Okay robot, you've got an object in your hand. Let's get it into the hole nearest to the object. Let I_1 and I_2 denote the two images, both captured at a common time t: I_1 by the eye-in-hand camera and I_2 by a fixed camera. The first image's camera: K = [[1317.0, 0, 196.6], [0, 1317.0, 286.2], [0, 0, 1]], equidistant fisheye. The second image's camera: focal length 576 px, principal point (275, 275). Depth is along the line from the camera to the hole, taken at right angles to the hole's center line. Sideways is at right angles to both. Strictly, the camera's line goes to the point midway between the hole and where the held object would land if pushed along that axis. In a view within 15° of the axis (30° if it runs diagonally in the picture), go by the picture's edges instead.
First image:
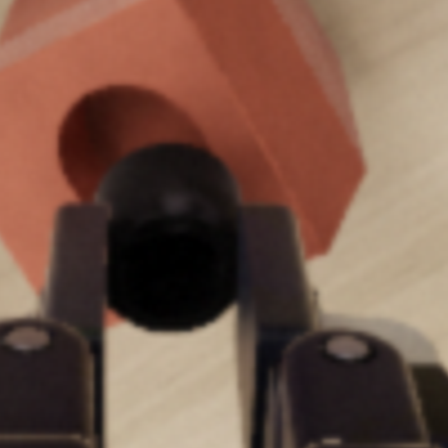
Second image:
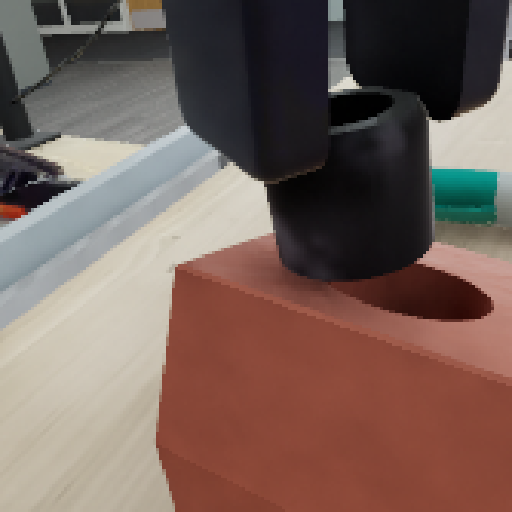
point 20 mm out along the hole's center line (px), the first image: (77, 230)
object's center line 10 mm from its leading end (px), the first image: (170, 246)
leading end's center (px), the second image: (355, 239)
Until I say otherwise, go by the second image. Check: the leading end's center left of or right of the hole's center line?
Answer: left
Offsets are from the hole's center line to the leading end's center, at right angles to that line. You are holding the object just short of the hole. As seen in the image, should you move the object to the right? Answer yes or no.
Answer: Yes
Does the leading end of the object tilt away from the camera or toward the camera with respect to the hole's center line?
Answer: away
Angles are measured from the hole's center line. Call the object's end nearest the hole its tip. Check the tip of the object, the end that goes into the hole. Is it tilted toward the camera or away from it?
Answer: Away from it
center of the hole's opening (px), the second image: (403, 283)
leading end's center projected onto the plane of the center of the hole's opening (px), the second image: (347, 275)
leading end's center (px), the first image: (167, 206)
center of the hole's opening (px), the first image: (133, 160)
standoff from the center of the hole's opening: 5.0 mm
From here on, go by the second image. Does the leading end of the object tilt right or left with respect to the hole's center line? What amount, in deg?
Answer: 16° right
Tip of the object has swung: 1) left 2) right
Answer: 2
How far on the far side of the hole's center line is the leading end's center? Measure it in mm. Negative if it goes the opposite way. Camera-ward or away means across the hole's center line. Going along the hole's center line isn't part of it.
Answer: -2.2
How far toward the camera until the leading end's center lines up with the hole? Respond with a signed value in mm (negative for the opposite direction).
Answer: -2.2
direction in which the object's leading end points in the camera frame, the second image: [0.18, 0.85, 0.49]
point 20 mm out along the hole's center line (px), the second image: (441, 131)
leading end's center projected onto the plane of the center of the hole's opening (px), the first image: (179, 189)
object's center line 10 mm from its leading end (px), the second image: (345, 166)
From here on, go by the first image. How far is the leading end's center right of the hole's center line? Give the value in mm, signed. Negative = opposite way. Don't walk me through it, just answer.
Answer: 7.7
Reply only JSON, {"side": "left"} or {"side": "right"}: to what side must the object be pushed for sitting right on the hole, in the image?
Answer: {"side": "left"}
